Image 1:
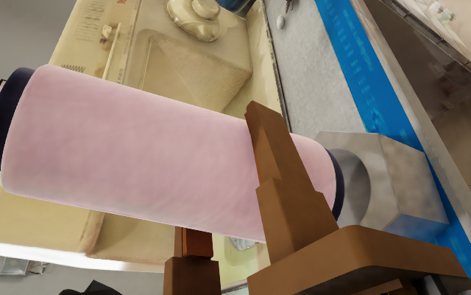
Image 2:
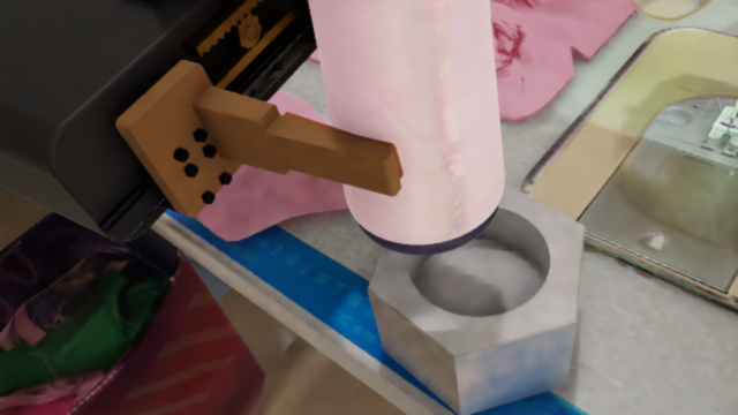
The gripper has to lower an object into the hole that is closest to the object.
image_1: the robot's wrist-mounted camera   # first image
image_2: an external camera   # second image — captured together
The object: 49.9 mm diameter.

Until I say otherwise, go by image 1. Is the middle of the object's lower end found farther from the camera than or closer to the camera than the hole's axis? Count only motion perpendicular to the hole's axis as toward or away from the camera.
closer

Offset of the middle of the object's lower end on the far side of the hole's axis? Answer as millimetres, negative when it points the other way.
-14.9
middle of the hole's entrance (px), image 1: [330, 191]
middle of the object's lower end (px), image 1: [303, 193]
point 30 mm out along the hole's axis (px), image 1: [290, 181]
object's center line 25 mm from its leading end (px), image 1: [260, 182]
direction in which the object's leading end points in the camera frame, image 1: [0.85, 0.25, 0.47]
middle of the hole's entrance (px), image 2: [476, 256]
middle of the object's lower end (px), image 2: [425, 198]
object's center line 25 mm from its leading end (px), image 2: [417, 140]
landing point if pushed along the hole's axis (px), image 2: [434, 262]
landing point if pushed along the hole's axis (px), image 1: [350, 203]
